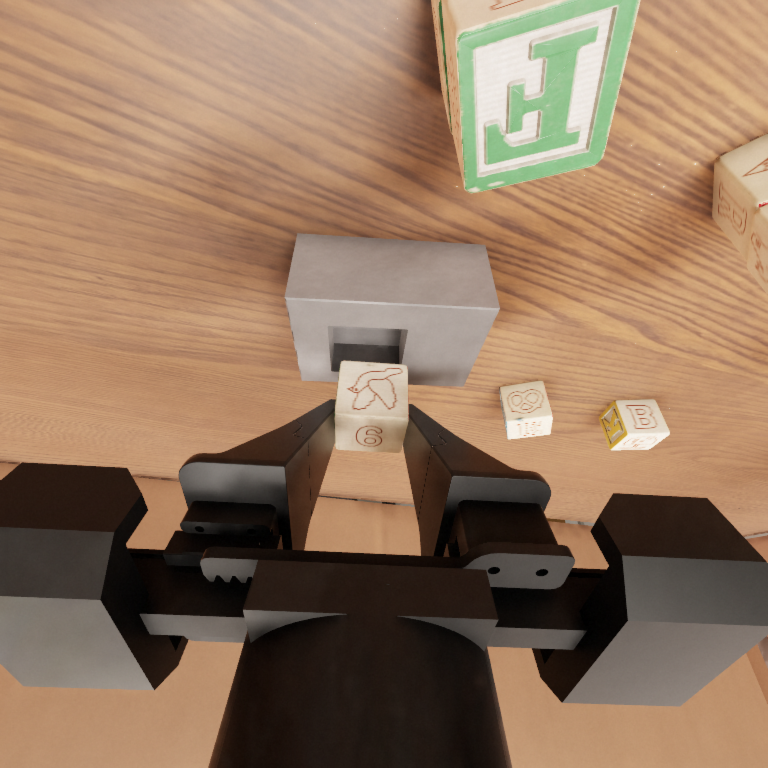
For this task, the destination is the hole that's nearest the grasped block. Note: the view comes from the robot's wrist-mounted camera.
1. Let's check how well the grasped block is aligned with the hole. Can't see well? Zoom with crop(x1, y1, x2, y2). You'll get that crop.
crop(270, 280, 460, 470)
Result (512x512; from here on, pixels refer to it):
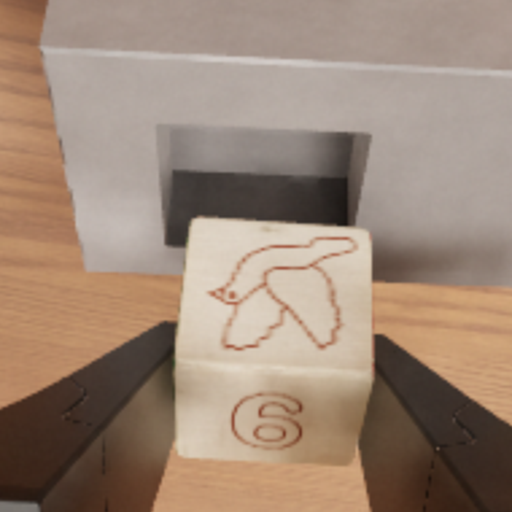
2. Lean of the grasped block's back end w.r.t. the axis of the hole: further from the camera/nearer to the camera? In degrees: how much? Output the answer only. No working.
Nearer, 4.9°
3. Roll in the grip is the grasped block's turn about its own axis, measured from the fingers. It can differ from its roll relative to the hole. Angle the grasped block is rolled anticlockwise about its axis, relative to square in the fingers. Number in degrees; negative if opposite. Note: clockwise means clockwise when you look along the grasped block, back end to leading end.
-0.8
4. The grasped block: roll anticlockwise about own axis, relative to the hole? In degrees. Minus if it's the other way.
-0.5
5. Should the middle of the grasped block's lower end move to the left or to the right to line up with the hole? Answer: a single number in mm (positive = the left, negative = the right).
+3
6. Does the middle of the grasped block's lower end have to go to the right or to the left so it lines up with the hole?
Left
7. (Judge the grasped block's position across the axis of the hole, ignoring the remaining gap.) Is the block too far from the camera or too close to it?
Too far from the camera, by 13 mm.
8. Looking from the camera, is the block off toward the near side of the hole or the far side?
Far side
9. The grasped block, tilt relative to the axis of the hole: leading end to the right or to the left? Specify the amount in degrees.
Right, 1.5°
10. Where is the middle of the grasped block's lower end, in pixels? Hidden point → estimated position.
(276, 273)
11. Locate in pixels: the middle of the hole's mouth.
(260, 194)
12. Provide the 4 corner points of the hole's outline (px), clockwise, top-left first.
(154, 123), (372, 133), (349, 253), (164, 246)
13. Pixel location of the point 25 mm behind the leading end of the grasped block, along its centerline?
(270, 394)
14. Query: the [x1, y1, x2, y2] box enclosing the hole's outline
[154, 123, 372, 253]
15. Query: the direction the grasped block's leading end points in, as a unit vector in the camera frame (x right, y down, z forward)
[0.02, -0.79, 0.61]
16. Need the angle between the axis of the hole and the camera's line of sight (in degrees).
52.3°
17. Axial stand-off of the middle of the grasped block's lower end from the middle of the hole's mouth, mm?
7 mm
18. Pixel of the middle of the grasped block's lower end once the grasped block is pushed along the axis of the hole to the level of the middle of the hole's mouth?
(276, 239)
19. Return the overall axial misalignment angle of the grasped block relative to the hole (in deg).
5.1°
